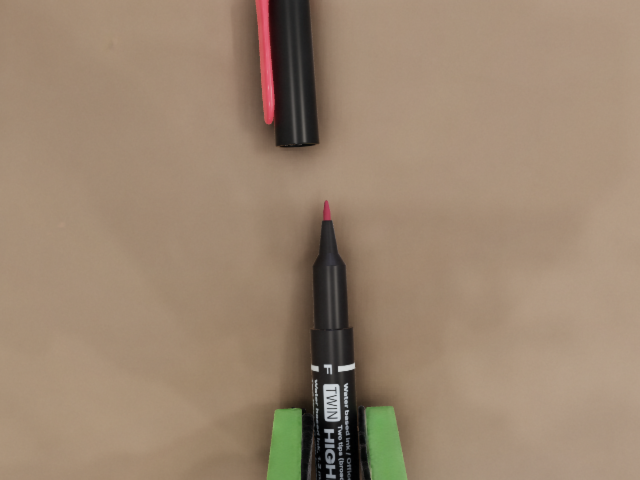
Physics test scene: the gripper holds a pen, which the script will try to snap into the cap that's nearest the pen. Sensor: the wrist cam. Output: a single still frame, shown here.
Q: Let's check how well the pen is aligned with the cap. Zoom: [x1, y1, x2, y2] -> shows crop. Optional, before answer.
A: [210, 100, 430, 320]
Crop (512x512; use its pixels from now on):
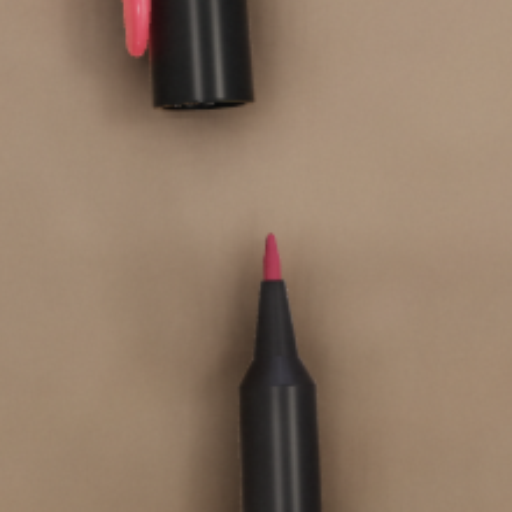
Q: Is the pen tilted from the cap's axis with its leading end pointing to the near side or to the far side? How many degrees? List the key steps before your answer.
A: If it were straight, the pen would be seen about 91° from end-on
It's seen about 85° from end-on
Its tail end leans 91 - 85 = 6° to the near side, so its leading end points to the far side
Answer: 6 degrees to the far side
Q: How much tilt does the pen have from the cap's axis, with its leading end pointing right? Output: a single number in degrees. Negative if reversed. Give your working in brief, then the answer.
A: Leading end at (270, 232)
20 mm back along its center line: (278, 420)
If it were straight, that would be at (281, 418)
The difference has a component of 3.8 px left
At about 9.35 px/mm, that's 3.8 / 9.35 = 0.4 mm
Its tail end leans asin(0.4 / 20) = 1° that way, so its leading end points right
Answer: 1
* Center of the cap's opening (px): (203, 106)
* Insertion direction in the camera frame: [-0.06, -1.00, -0.07]
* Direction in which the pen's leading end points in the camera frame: [-0.04, -1.00, 0.03]
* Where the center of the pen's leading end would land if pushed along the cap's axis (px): (262, 104)
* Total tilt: 6 degrees
